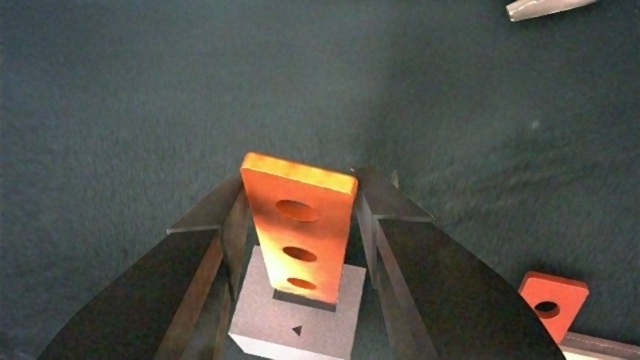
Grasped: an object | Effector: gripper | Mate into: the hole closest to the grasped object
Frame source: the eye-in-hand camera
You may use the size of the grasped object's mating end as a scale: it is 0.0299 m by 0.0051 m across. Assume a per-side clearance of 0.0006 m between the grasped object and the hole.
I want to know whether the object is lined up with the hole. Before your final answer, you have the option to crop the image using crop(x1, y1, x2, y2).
crop(240, 190, 410, 360)
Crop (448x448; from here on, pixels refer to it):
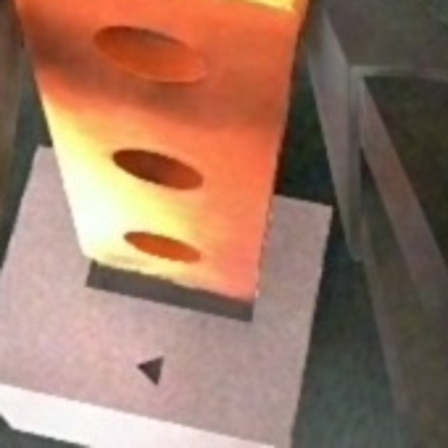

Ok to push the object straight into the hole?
No. Twist the object 2.4° counterclockwise, as seen from its rear end. Then guide it straight in.
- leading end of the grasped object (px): (171, 264)
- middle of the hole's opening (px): (171, 287)
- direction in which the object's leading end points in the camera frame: [-0.02, 0.48, 0.88]
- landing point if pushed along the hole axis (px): (173, 289)
